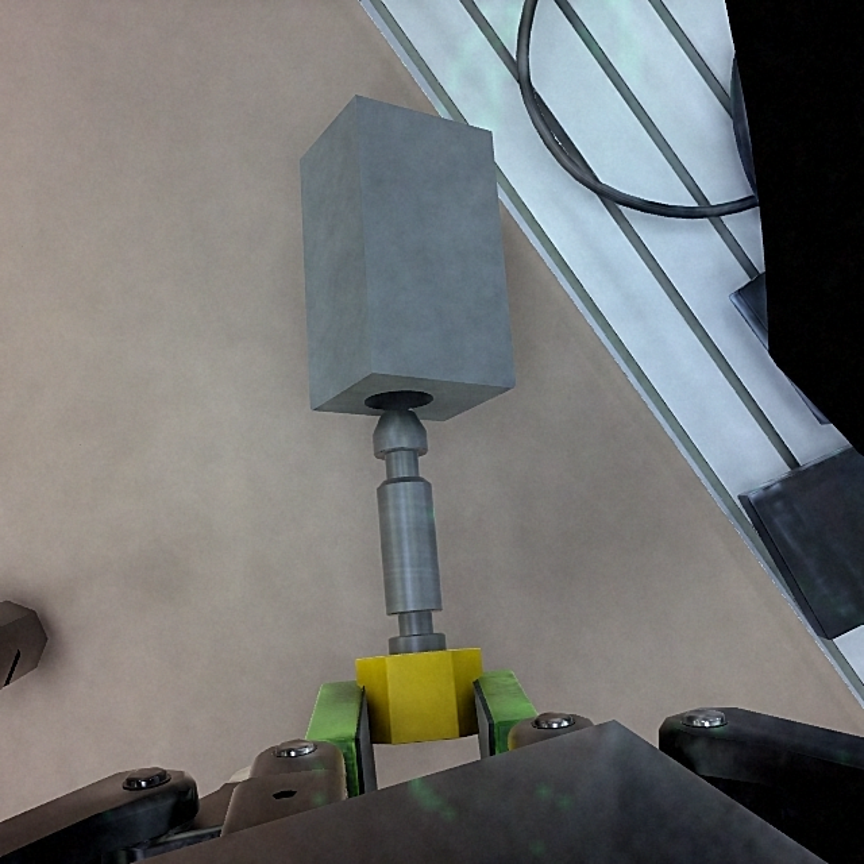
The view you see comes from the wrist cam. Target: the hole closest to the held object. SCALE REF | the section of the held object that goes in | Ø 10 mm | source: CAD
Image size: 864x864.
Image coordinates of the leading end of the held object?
(397, 412)
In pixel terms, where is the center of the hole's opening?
(398, 400)
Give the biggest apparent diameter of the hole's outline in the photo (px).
70
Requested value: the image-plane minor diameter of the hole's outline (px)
19
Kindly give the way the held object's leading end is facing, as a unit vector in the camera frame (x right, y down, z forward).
[-0.09, -0.97, 0.23]
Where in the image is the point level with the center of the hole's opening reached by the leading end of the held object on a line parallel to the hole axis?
(397, 404)
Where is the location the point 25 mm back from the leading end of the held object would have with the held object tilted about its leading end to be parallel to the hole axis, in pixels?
(406, 549)
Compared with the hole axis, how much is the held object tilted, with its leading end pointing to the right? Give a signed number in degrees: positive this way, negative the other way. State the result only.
-1
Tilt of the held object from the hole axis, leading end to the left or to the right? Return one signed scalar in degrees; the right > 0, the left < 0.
-1
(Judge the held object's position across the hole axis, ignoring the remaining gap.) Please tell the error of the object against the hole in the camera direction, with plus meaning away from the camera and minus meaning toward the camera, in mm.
+2 mm
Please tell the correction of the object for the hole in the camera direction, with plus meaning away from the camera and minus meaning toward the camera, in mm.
-2 mm
